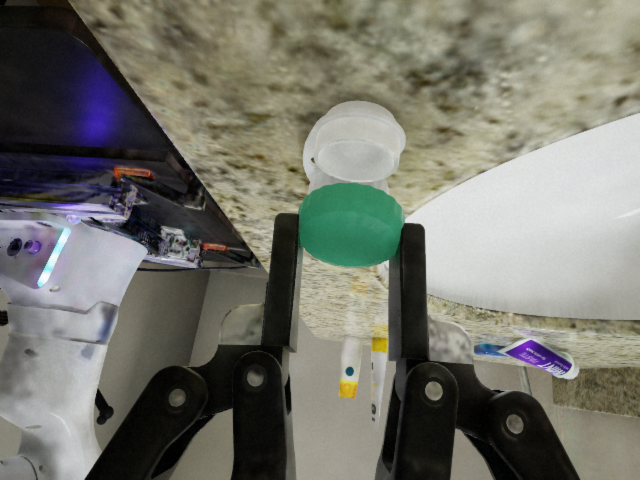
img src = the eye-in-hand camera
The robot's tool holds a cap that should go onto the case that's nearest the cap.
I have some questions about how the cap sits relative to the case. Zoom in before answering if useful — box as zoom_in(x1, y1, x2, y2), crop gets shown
zoom_in(260, 100, 470, 310)
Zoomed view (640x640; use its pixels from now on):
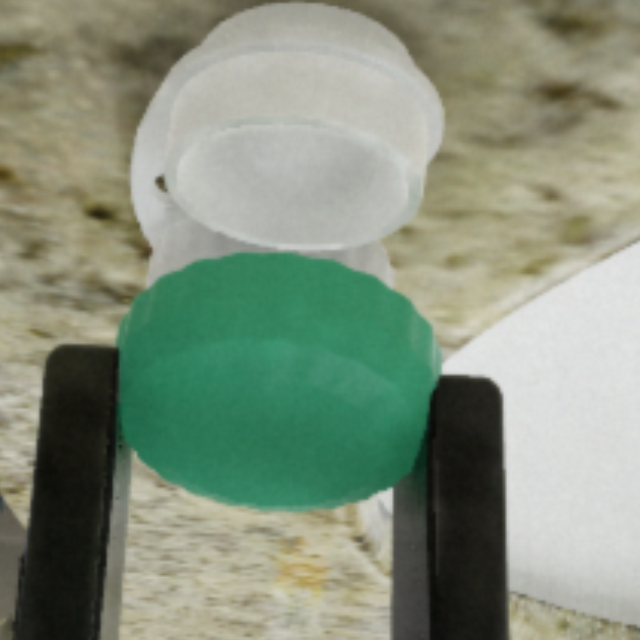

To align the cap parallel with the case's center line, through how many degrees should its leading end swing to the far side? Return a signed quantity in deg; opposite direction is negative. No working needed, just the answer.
-15

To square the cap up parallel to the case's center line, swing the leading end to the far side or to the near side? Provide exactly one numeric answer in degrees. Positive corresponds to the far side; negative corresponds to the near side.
-15

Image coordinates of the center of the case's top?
[291, 190]

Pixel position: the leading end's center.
[277, 360]

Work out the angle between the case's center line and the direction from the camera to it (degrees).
60°

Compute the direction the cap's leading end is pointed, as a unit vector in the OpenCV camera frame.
[0.13, -0.82, 0.56]

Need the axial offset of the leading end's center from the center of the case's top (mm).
19.1 mm

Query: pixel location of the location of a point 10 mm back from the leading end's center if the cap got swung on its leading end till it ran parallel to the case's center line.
[265, 456]

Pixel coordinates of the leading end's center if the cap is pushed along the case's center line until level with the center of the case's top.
[297, 190]
